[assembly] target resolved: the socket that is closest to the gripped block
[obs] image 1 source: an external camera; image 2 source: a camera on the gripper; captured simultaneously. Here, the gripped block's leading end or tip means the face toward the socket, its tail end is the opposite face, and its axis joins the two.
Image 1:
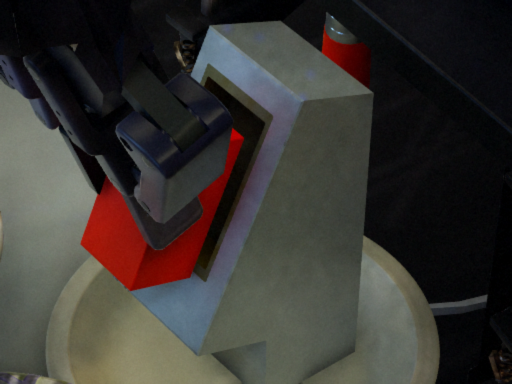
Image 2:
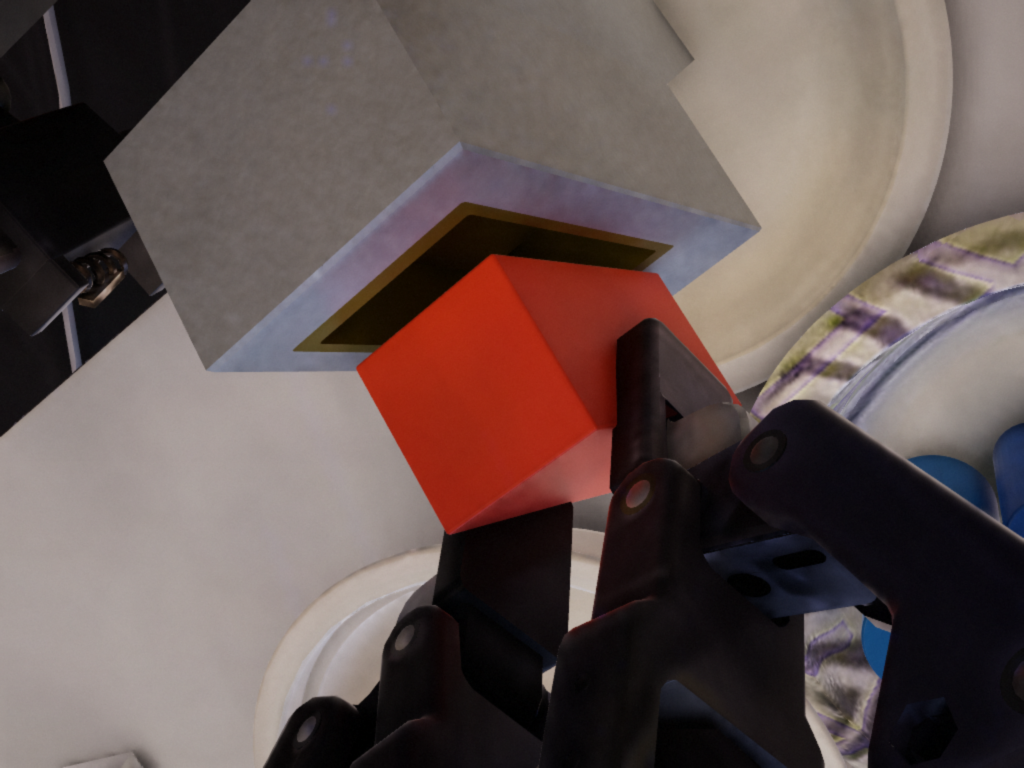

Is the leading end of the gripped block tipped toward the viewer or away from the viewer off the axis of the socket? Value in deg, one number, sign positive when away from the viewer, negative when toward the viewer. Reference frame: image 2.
-1

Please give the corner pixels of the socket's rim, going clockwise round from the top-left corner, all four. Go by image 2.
[318, 343], [468, 214], [656, 250], [530, 348]

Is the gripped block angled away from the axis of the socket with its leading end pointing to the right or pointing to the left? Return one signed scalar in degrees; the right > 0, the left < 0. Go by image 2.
-1

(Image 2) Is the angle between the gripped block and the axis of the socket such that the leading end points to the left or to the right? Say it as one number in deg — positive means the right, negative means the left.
-1

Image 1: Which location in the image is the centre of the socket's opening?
[206, 173]

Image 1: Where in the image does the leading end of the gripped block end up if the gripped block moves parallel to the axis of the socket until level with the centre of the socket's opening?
[195, 185]

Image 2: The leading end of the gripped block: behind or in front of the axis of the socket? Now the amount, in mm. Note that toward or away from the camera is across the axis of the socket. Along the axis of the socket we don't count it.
Behind, 7.4 mm

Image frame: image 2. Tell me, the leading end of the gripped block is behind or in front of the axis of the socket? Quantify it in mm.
Behind, 7.4 mm

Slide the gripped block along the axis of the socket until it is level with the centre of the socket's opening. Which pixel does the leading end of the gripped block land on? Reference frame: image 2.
[514, 304]

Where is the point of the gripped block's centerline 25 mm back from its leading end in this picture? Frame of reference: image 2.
[597, 443]

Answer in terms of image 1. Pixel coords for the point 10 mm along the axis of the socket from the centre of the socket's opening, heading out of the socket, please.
[186, 176]

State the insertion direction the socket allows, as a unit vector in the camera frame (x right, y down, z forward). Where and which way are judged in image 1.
[0.68, -0.11, 0.72]

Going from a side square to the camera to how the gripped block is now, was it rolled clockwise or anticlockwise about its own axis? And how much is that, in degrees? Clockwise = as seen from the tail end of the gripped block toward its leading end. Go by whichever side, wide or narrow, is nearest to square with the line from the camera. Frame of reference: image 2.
Anticlockwise, 24°

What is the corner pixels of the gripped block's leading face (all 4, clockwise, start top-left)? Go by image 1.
[191, 92], [245, 137], [190, 278], [140, 232]

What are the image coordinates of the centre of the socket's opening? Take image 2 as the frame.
[504, 292]

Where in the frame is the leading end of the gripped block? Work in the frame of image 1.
[191, 186]

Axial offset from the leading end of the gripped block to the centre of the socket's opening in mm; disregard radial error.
2.1 mm

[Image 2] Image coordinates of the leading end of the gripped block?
[520, 314]

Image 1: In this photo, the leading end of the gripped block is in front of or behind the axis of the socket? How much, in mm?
Behind, 6.5 mm
